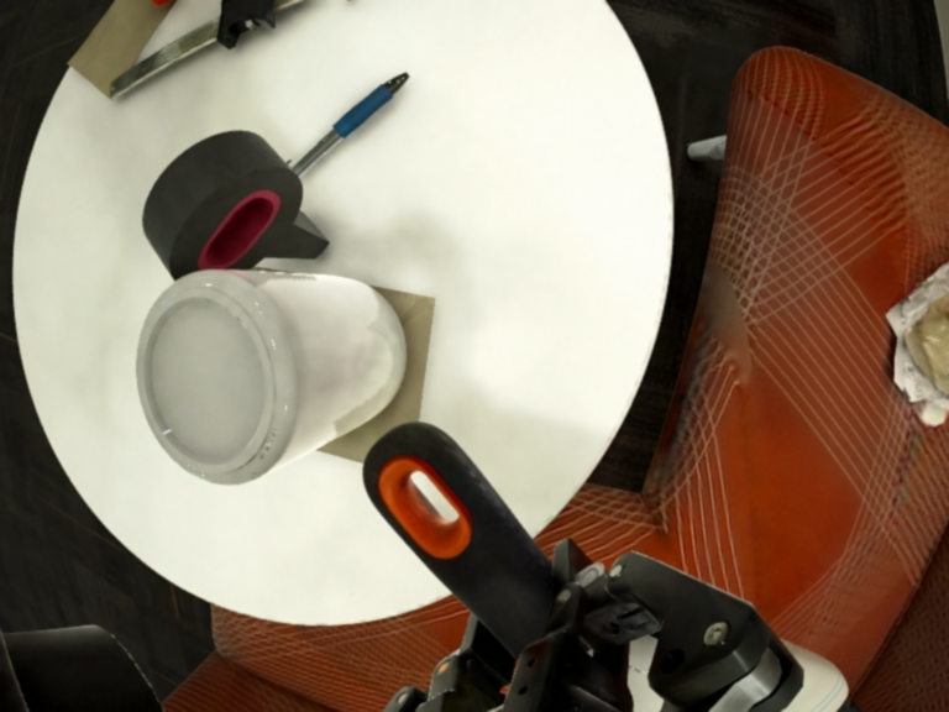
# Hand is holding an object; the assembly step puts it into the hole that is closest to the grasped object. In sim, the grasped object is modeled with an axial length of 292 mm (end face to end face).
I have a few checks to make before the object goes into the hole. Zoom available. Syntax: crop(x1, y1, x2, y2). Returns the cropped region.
crop(0, 100, 590, 690)
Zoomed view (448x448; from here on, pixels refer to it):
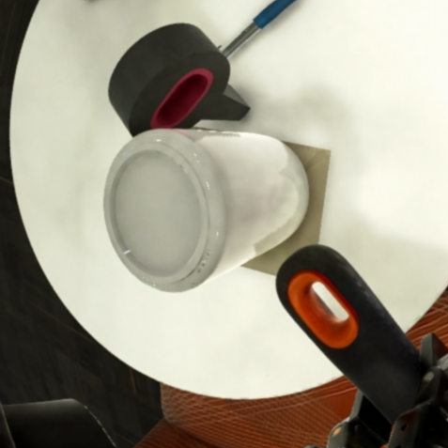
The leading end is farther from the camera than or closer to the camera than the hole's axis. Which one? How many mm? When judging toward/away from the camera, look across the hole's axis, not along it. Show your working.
Leading end at [289, 255], hole at [182, 100]
Gap along the axis ≈ 110.6 mm
Pushed straight in, it lands at [158, 96]
Its miss has a component of 18.8 px closer to the camera
Scale that way ≈ 0.93 px/mm
Offset = 18.8 / 0.93 = 20.2 mm
Final answer: closer, 20.2 mm
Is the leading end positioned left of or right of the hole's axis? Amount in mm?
left, 9.1 mm
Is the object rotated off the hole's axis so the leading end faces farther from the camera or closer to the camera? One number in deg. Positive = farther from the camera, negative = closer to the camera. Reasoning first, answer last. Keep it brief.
If it were straight, the object would be seen about 87° from end-on
It's seen about 87° from end-on
Its tail end leans 87 - 87 = 0°
Final answer: 0
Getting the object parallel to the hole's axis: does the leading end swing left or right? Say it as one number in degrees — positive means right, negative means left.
-1
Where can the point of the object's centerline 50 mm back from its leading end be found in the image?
[362, 333]
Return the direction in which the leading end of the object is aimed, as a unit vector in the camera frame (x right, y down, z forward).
[-0.67, -0.74, 0.04]
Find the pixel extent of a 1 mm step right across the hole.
1.7
